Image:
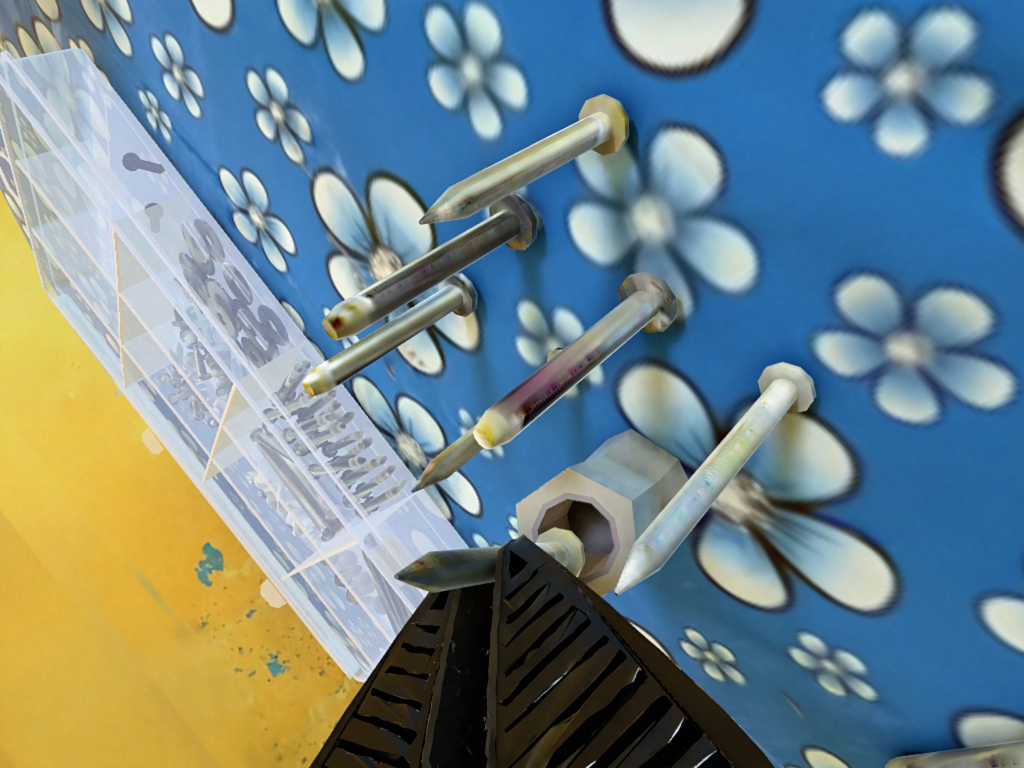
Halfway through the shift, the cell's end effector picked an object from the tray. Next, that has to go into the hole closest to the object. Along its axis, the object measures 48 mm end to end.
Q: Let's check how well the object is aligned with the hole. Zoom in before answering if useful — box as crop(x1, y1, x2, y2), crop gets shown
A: crop(440, 450, 650, 660)
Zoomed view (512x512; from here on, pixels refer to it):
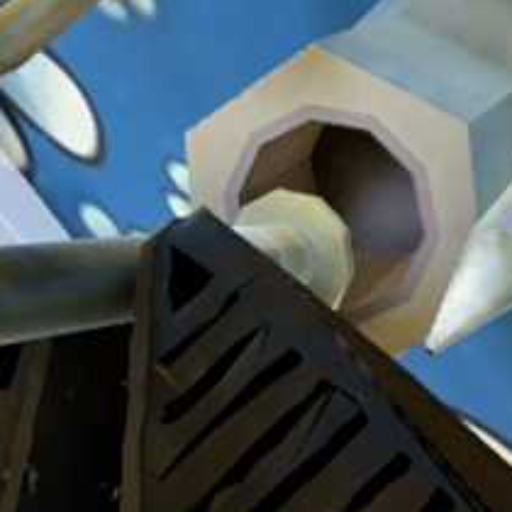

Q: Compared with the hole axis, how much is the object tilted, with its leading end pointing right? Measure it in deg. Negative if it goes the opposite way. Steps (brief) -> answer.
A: Leading end at (300, 256)
30 mm back along its center line: (95, 282)
If it were straight, that would be at (137, 379)
The difference has a component of 46.0 px left
At about 17.58 px/mm, that's 46.0 / 17.58 = 2.6 mm
Its tail end leans asin(2.6 / 30) = 5° that way, so its leading end points right
Answer: 5

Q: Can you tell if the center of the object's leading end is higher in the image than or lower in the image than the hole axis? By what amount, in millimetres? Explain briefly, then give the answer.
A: Leading end at (300, 256), hole at (328, 215)
Gap along the axis ≈ 1.3 mm
Pushed straight in, it lands at (305, 252)
Its miss has a component of 39.0 px down in the image
Scale that way ≈ 14.37 px/mm
Offset = 39.0 / 14.37 = 2.7 mm
Answer: lower, 2.7 mm

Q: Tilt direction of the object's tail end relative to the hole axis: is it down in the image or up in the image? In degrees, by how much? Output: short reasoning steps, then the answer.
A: Leading end at (300, 256)
30 mm back along its center line: (95, 282)
If it were straight, that would be at (137, 379)
The difference has a component of 89.2 px up in the image
At about 19.11 px/mm, that's 89.2 / 19.11 = 4.7 mm
Its tail end leans asin(4.7 / 30) = 9° that way, so its leading end points down in the image
Answer: up, 9 degrees

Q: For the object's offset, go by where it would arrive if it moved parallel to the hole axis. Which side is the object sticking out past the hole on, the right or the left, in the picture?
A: left

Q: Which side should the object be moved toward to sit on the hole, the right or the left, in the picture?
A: right
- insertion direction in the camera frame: [0.36, 0.02, 0.93]
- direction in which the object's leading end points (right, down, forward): [0.43, 0.18, 0.88]
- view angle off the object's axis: 21 degrees
